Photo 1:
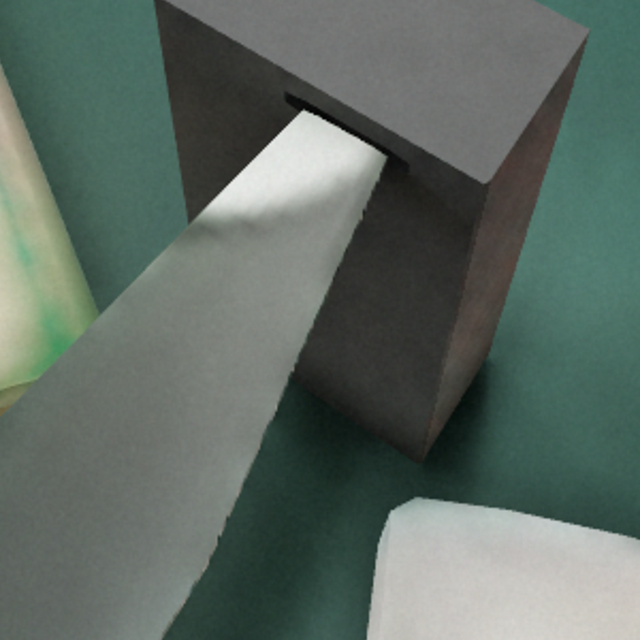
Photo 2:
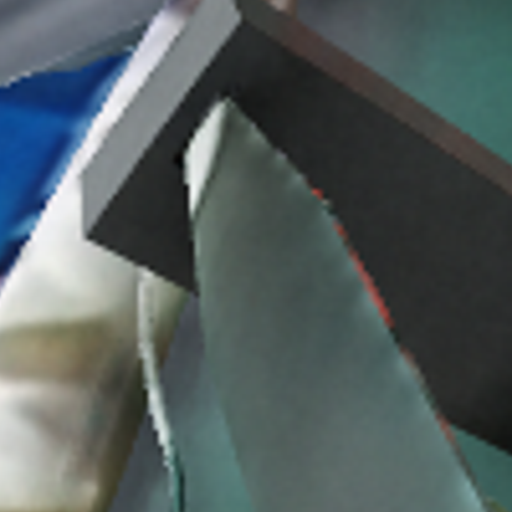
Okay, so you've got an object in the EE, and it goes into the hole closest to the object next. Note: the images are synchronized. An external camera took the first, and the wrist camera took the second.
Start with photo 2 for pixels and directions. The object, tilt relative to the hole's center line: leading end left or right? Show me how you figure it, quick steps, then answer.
Leading end at (209, 127)
50 mm back along its center line: (331, 374)
If it were straight, that would be at (281, 389)
The difference has a component of 52.3 px right
At about 12.34 px/mm, that's 52.3 / 12.34 = 4.2 mm
Its tail end leans asin(4.2 / 50) = 5° that way, so its leading end points left
Answer: Left
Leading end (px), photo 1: (344, 134)
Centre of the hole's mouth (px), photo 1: (345, 133)
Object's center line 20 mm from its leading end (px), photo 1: (217, 338)
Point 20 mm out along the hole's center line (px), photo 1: (203, 323)
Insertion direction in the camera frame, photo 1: [0.58, -0.68, 0.45]
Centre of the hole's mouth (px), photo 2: (209, 127)
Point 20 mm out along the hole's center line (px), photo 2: (231, 210)
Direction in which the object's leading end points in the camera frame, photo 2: [-0.33, -0.59, 0.74]
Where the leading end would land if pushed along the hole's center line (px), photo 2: (209, 127)
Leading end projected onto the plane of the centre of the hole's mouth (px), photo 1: (345, 133)
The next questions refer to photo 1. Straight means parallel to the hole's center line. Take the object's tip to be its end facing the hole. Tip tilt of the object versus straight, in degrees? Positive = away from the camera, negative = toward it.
-2°
